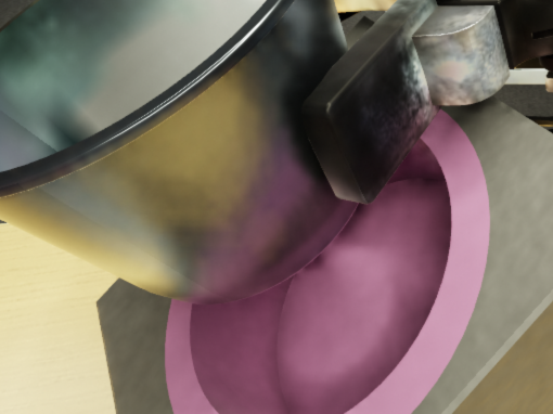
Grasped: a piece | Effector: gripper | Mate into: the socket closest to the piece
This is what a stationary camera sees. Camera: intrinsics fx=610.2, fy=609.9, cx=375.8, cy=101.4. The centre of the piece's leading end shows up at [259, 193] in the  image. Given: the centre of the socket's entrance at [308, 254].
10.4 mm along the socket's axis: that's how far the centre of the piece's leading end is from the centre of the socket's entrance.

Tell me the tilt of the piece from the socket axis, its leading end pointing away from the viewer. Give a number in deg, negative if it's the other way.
4
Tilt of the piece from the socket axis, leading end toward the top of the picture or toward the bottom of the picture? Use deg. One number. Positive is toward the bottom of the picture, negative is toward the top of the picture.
13
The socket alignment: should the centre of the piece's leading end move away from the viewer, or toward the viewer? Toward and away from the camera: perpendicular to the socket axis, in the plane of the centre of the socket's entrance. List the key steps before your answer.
Leading end at [259, 193], socket at [308, 254]
Gap along the axis ≈ 10.4 mm
Pushed straight in, it lands at [288, 213]
Its miss has a component of 38.8 px away from the viewer
Scale that way ≈ 2.81 px/mm
Offset = 38.8 / 2.81 = 13.8 mm
=> toward
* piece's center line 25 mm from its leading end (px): [199, 119]
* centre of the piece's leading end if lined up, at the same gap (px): [277, 235]
